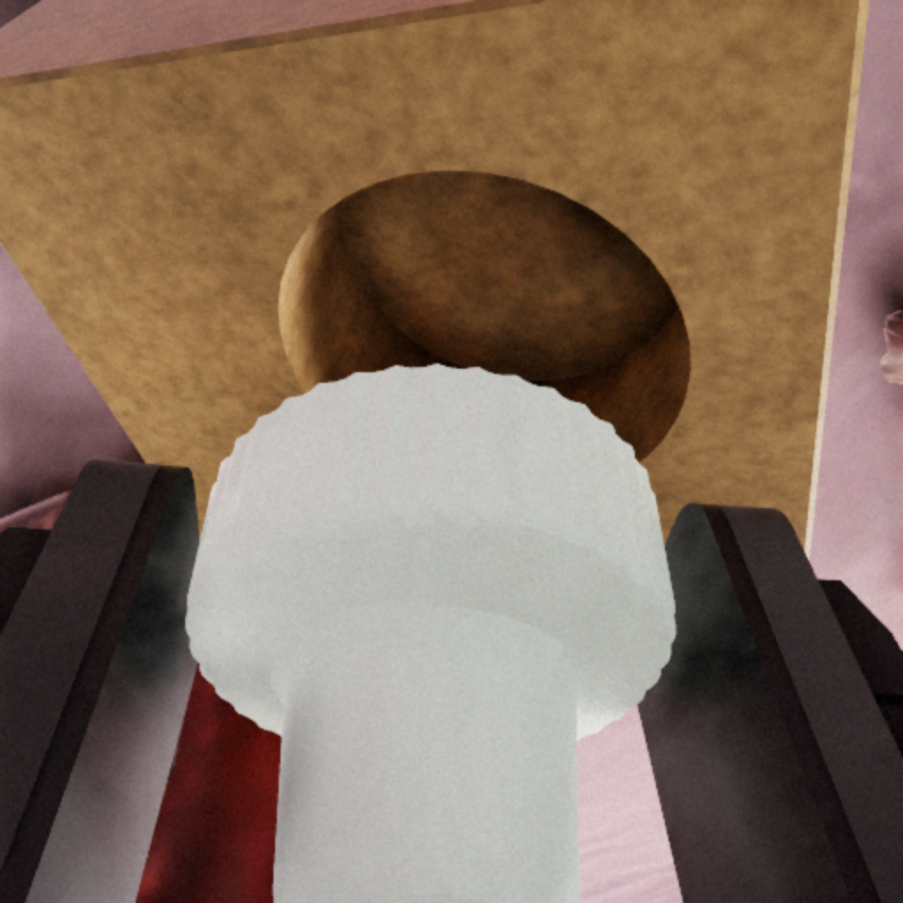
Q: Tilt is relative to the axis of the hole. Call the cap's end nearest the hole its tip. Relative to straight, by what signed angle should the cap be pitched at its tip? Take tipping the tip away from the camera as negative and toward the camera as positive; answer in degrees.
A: +4°

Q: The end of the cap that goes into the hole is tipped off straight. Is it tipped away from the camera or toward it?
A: away

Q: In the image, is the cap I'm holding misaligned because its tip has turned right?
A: No

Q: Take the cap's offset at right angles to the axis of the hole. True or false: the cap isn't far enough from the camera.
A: False
